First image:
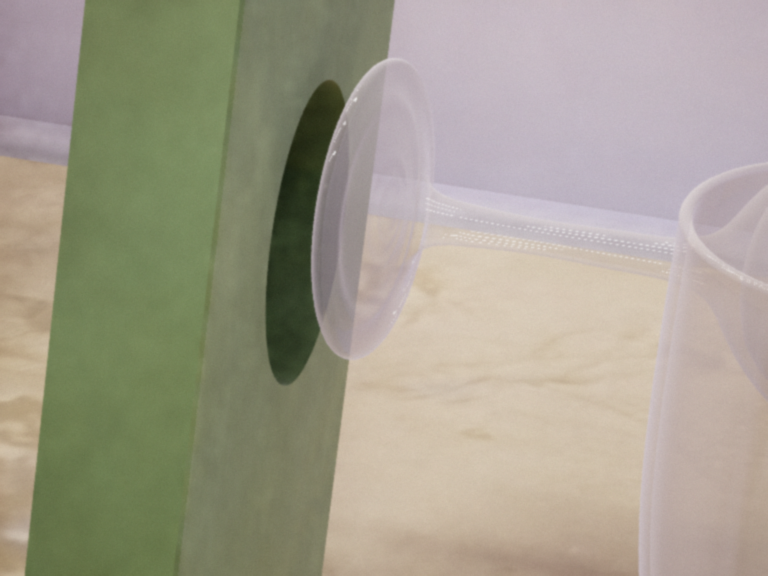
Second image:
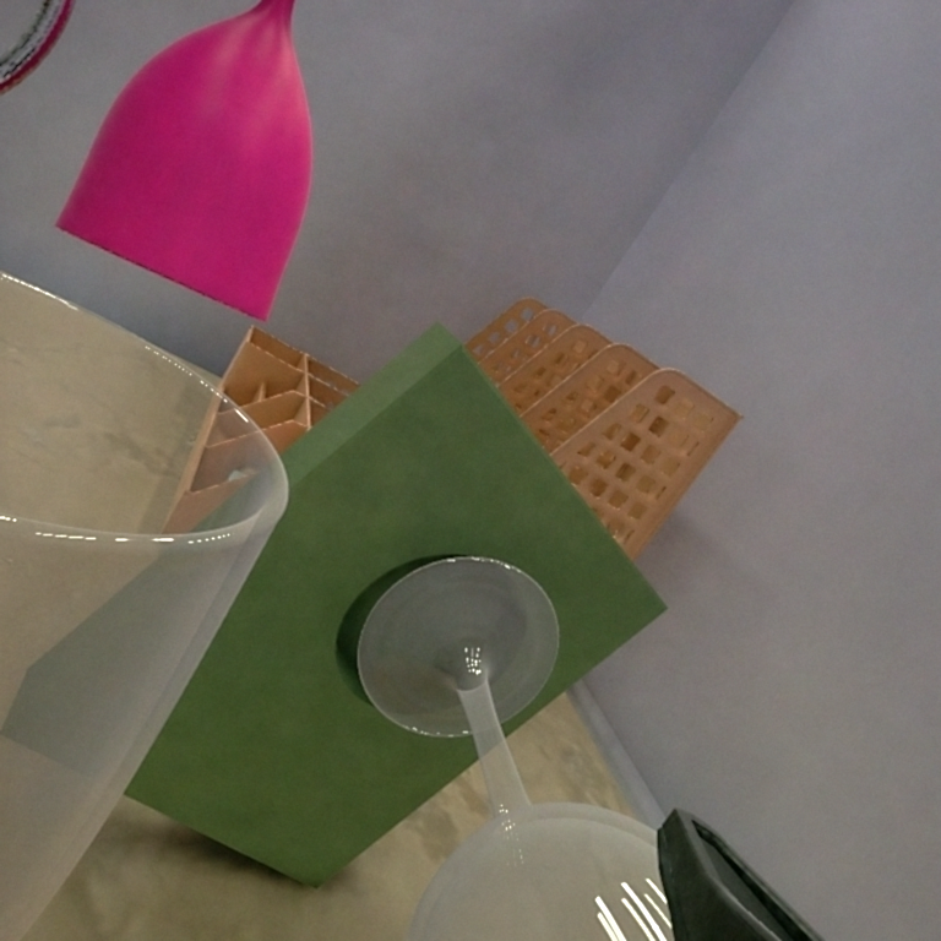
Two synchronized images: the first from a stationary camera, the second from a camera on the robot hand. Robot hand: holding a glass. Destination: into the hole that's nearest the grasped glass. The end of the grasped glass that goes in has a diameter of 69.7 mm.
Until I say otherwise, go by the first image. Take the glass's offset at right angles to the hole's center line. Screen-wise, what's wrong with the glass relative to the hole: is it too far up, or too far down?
It's too far up on the screen.
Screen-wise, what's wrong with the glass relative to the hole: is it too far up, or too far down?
It's too far up on the screen.
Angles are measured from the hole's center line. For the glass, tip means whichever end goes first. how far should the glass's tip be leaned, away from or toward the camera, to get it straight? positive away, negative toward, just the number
-9°
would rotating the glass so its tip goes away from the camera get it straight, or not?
no
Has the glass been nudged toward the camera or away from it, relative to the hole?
Toward it
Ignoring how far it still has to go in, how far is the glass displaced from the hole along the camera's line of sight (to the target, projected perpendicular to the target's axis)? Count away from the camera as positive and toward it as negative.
-2 mm
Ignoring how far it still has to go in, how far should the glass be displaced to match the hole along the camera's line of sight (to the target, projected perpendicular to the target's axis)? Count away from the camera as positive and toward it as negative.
+2 mm
